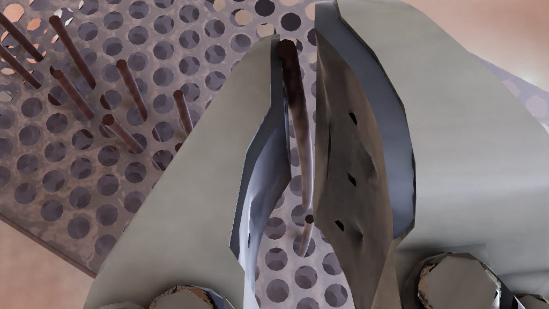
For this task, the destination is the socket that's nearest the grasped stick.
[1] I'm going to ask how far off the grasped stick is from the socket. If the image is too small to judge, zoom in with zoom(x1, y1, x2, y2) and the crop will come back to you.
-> zoom(250, 170, 350, 270)
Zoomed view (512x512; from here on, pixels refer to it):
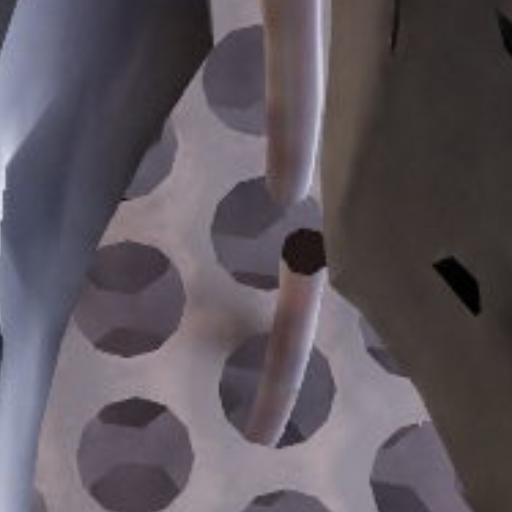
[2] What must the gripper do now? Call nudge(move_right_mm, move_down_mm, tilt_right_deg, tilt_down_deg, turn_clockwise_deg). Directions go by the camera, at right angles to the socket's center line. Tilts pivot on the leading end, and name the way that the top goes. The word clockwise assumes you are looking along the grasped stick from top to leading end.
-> nudge(-0.6, -0.3, 4, 0, 0)
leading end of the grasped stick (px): (288, 184)
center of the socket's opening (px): (267, 232)
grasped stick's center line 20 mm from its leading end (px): (280, 117)
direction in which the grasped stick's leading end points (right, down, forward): [0.07, 0.27, 0.96]
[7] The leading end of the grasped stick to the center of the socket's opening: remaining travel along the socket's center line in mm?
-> Unclear when looking along the axis: roughly 9 to 32 mm. A look from the side would settle it.
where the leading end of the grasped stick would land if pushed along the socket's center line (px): (276, 237)
